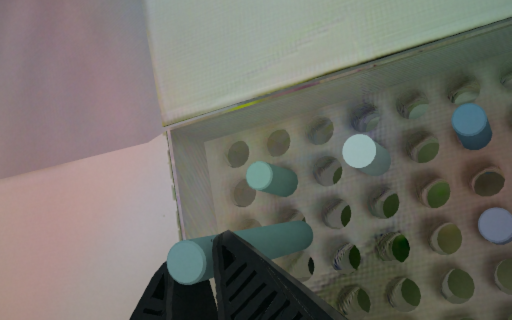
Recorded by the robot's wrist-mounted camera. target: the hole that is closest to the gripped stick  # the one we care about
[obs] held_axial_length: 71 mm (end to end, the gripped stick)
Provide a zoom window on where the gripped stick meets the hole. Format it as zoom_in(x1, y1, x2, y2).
zoom_in(220, 170, 340, 290)
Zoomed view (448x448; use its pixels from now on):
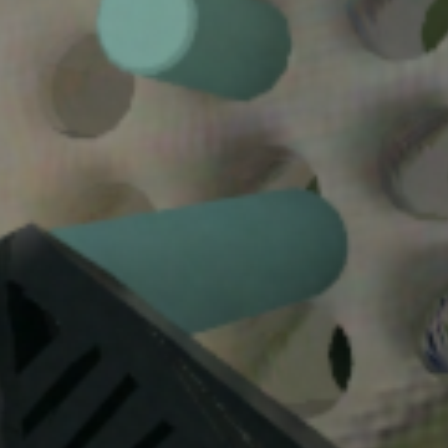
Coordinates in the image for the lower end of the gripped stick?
(294, 243)
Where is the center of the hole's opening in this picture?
(267, 200)
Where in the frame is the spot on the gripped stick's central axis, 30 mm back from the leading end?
(161, 276)
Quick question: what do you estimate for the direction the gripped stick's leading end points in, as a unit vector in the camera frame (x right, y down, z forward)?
[0.35, 0.05, 0.94]
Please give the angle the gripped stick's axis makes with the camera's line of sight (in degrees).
17°
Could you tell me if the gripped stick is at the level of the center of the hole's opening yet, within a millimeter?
Yes
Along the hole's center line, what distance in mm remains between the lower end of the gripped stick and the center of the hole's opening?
0.7 mm
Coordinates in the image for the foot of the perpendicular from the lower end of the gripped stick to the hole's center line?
(264, 200)
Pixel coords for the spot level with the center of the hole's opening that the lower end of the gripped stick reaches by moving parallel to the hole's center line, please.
(297, 244)
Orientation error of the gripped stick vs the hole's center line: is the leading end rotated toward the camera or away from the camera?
Away
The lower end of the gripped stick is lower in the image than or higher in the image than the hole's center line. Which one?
Lower
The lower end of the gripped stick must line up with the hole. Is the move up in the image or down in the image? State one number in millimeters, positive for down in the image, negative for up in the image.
-3.1
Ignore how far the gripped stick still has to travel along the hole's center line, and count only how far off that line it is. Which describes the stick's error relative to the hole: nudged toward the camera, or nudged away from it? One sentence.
It's nudged toward the camera.
